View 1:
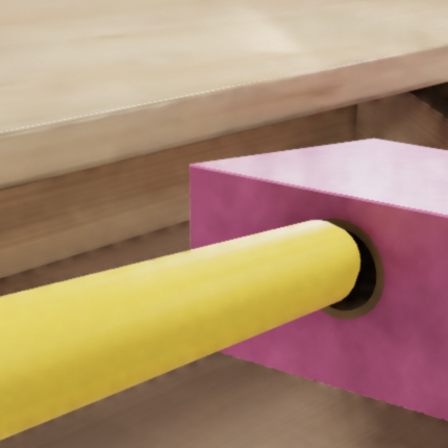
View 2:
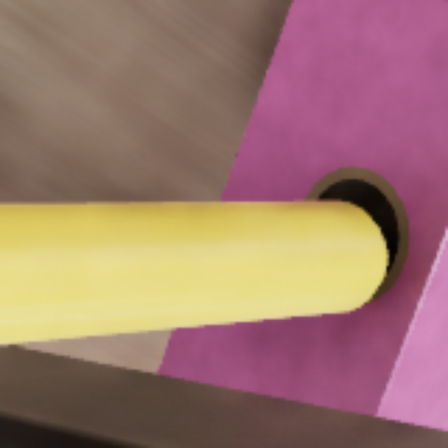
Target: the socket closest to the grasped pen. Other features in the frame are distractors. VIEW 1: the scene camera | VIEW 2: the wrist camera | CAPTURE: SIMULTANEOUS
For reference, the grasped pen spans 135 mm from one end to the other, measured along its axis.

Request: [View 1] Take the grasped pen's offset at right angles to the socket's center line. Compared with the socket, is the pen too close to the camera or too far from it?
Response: Too close

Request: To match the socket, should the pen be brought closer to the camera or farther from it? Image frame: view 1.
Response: Farther

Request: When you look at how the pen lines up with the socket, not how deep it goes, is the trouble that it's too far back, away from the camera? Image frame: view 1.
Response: No

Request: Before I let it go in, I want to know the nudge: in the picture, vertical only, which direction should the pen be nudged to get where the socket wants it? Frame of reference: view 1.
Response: Down

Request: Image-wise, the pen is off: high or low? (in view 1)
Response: High
